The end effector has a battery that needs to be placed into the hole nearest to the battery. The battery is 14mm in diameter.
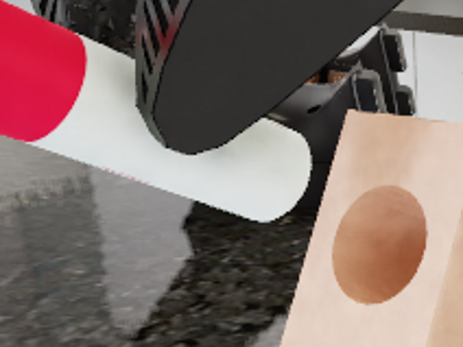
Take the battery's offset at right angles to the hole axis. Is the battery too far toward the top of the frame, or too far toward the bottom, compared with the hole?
Too far toward the top
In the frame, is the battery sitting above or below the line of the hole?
Above
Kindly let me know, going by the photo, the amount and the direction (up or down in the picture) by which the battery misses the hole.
Up, 5.1 mm
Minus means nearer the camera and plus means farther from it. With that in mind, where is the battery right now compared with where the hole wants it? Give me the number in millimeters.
+4.1 mm
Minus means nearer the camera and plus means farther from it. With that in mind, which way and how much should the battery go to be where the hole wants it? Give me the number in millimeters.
-4.1 mm
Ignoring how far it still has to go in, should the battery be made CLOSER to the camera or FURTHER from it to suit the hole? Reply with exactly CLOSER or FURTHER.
CLOSER
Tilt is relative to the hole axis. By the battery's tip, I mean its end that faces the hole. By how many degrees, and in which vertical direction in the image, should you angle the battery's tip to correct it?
2° up
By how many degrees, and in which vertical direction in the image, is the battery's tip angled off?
2° down
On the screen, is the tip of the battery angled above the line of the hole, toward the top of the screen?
No
